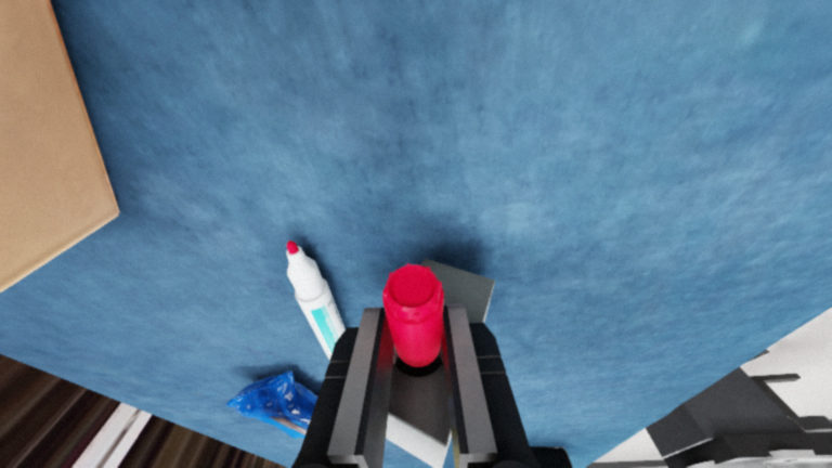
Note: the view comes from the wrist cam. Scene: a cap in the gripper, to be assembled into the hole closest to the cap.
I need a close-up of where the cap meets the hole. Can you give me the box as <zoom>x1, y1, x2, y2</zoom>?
<zoom>300, 190, 520, 410</zoom>
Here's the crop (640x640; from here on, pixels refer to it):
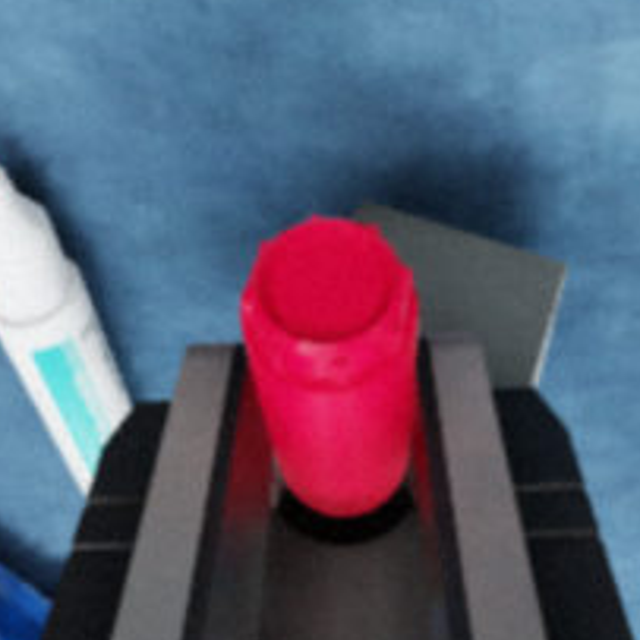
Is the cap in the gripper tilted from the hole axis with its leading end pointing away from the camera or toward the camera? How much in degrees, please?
Away, 10°
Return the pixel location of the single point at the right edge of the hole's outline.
(424, 454)
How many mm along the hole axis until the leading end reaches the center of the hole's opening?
3 mm
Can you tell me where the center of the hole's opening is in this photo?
(343, 458)
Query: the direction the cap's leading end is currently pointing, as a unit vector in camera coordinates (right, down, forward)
[0.04, 0.65, 0.76]
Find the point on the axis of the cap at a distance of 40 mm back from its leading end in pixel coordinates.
(328, 299)
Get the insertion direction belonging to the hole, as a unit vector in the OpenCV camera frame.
[0.03, 0.77, 0.64]
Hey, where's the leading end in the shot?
(343, 446)
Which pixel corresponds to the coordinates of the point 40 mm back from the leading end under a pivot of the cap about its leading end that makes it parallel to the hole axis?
(334, 237)
